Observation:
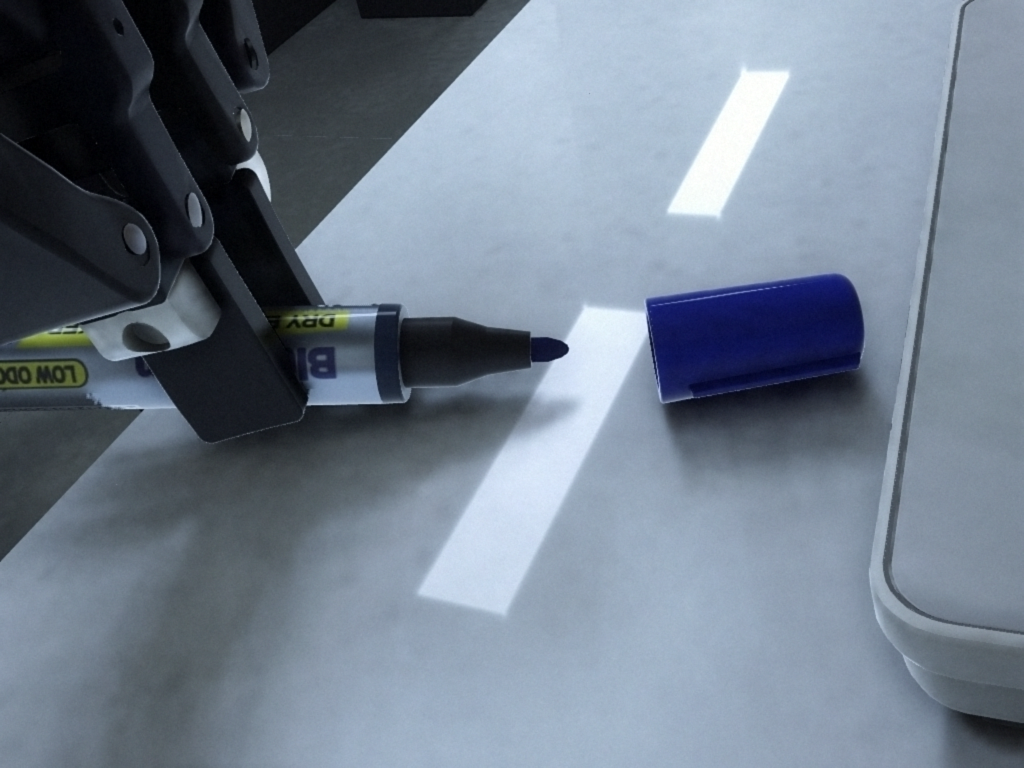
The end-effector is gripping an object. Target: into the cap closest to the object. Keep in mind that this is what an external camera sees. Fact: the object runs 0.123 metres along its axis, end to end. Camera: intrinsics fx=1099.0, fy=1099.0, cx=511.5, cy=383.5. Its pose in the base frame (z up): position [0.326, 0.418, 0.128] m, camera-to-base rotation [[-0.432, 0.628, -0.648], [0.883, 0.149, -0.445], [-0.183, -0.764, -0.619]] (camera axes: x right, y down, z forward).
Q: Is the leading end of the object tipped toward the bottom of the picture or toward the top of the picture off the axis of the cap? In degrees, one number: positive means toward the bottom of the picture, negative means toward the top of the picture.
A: +8
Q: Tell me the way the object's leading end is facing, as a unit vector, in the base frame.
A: [-0.40, 0.91, -0.12]
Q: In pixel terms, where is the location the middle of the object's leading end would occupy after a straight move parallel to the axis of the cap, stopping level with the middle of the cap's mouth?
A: (648, 336)
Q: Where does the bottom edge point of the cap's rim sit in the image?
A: (658, 389)
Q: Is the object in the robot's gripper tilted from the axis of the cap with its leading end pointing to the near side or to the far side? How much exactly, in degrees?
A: 1° to the far side
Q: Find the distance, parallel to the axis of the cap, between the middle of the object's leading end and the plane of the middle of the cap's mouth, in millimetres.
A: 15 mm
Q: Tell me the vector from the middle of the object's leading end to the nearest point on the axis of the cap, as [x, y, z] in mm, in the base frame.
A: [7.3, 3.8, 2.9]
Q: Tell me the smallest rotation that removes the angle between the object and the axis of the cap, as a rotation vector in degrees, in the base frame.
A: [6, 3, 4]
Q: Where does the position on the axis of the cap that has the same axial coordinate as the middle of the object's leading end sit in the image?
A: (570, 364)
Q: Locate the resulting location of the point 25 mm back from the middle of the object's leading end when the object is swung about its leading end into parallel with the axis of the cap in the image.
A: (436, 370)
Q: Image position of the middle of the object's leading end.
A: (569, 348)
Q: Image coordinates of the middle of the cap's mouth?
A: (652, 351)
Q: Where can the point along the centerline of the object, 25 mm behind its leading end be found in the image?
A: (433, 352)
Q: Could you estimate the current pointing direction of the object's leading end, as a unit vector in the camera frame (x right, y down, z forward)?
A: [1.00, -0.02, -0.07]
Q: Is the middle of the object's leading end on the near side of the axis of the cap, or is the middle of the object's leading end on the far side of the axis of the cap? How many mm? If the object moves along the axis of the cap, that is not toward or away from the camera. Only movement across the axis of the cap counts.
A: Hard to tell from this view: somewhere between 3 mm to the near side and 17 mm to the far side. I'd look again from closer, or from another side.
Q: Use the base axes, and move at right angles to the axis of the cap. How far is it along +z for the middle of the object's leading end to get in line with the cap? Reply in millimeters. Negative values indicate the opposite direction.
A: +3
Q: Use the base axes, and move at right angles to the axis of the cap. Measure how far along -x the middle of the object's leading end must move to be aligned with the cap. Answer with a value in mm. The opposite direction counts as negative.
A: -7
